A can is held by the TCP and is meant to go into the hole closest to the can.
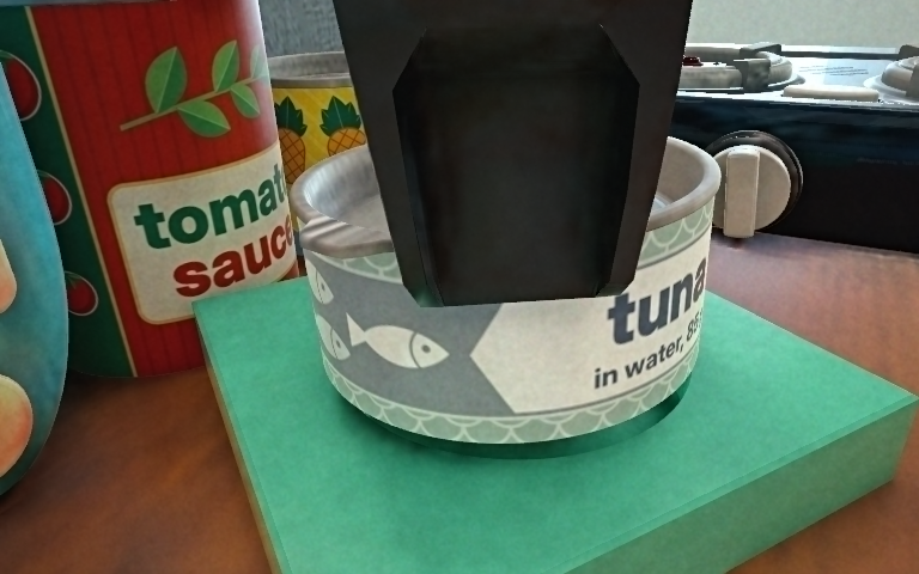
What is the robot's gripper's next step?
Swing the can's top 2° to the right, pivoting on its lower end. Shift the can 0.0009 m to the right and 0.0073 m away from the viewer. Then guide it straight in.

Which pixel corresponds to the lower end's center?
(506, 328)

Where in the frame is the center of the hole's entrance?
(510, 343)

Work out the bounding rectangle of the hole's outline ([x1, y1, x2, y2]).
[337, 270, 691, 459]

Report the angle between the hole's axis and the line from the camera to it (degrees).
59°

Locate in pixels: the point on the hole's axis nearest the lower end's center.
(511, 309)

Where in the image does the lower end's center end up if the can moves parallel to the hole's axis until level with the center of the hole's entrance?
(505, 363)
